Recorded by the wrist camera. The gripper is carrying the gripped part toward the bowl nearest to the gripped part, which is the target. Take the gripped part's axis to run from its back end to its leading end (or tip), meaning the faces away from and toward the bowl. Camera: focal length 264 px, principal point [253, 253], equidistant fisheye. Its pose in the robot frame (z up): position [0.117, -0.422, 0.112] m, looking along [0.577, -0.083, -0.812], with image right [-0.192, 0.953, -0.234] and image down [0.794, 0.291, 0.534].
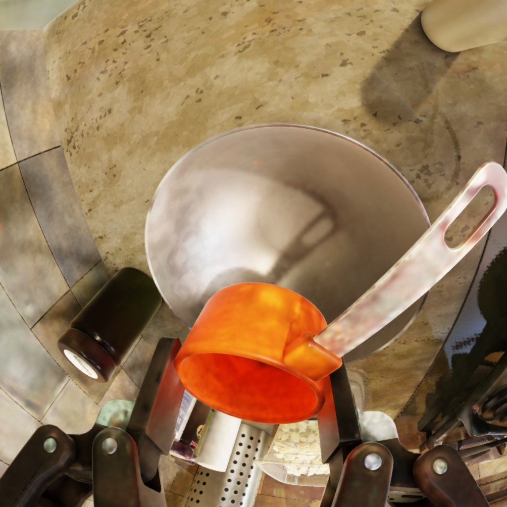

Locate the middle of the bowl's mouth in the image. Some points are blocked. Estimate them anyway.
[280, 286]
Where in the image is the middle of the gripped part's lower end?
[265, 327]
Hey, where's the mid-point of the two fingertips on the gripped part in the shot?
[250, 352]
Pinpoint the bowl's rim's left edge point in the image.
[147, 251]
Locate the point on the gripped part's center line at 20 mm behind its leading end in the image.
[253, 367]
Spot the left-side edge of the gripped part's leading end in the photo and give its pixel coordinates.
[208, 310]
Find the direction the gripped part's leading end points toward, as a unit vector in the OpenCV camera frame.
[0.24, -0.54, 0.80]
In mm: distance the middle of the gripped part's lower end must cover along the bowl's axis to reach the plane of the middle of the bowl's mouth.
8.6 mm
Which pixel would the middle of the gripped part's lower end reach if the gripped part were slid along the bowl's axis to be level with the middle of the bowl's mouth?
[269, 312]
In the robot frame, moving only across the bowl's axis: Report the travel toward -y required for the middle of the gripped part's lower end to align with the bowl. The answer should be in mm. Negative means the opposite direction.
-0.6
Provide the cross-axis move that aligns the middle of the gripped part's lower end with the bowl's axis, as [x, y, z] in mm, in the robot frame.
[-16.0, 0.6, 0.0]
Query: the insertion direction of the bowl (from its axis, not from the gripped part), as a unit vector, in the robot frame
[0.00, 0.00, -1.00]
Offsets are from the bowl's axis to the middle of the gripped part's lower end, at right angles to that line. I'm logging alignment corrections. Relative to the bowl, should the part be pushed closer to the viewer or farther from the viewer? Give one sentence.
It should be pushed closer to the viewer.
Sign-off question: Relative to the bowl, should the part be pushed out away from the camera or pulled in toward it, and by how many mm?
In toward the camera, 15.9 mm
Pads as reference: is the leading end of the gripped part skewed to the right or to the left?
right
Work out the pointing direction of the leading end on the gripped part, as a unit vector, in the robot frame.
[-0.01, 0.01, -1.00]
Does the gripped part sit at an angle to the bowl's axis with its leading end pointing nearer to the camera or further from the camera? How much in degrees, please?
1 degree nearer
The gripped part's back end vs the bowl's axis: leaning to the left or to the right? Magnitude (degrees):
0 degrees
